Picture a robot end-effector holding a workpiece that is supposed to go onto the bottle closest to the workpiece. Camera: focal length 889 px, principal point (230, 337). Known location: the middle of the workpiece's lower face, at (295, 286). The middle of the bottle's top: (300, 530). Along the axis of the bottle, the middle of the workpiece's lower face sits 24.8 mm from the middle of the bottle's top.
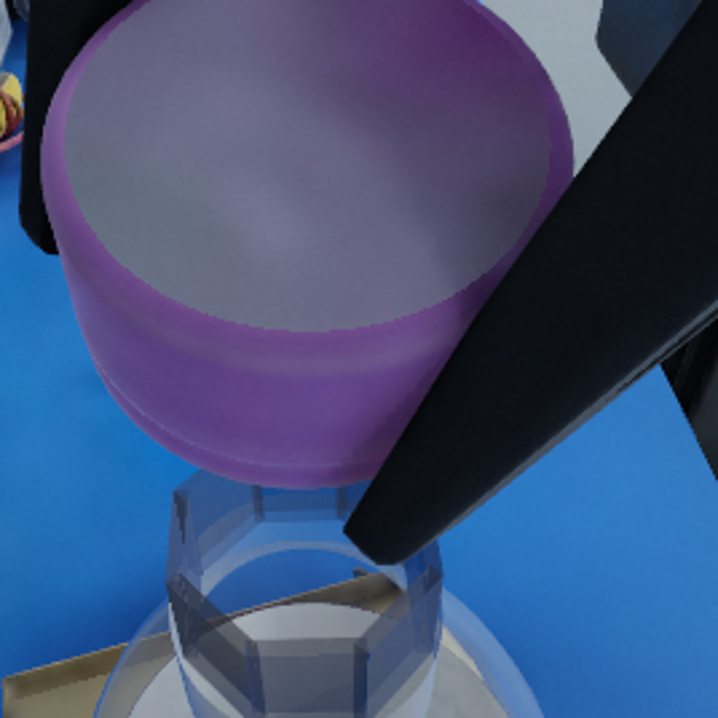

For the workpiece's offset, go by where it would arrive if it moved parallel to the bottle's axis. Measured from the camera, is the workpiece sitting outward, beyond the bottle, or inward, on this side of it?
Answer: Outward
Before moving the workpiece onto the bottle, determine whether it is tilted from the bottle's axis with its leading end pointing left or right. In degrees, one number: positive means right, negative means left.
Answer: -3
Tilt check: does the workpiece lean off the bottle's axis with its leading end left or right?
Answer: Left
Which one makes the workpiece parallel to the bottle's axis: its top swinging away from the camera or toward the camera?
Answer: Away
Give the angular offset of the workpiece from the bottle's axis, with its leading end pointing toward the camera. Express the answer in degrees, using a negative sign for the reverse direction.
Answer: -19
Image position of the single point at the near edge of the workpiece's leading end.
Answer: (301, 492)
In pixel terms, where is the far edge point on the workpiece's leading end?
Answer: (291, 122)
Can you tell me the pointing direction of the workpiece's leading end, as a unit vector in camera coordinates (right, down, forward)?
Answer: [0.04, 0.47, 0.88]
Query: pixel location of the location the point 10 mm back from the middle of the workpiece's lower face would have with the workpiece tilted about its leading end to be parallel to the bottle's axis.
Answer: (290, 164)
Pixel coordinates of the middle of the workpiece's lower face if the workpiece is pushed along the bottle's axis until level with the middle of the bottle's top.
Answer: (304, 499)
